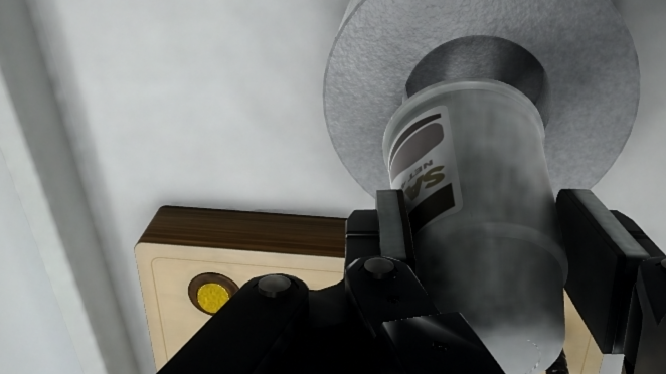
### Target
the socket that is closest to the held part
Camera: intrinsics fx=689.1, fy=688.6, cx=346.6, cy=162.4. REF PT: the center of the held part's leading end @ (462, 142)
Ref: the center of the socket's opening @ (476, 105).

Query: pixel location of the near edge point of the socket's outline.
(471, 35)
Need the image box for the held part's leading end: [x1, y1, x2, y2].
[382, 76, 543, 199]
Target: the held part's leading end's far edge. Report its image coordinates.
(466, 199)
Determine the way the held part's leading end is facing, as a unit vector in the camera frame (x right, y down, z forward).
[0.01, -0.66, 0.75]
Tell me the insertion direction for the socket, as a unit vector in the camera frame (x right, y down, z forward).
[0.12, -0.50, 0.86]
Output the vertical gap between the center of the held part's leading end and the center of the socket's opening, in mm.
27 mm
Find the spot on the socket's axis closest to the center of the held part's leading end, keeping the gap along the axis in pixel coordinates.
(480, 146)
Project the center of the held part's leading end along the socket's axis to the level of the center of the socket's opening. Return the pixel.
(459, 102)
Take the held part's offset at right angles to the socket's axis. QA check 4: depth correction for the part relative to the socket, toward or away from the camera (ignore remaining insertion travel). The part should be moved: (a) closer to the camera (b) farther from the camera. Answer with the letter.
b
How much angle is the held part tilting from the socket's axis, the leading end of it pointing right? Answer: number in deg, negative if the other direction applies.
-4.3
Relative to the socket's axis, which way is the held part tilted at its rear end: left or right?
Right
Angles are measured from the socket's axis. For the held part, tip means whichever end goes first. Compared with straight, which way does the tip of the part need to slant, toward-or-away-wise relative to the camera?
Away from the camera
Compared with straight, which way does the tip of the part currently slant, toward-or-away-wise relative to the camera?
Toward the camera
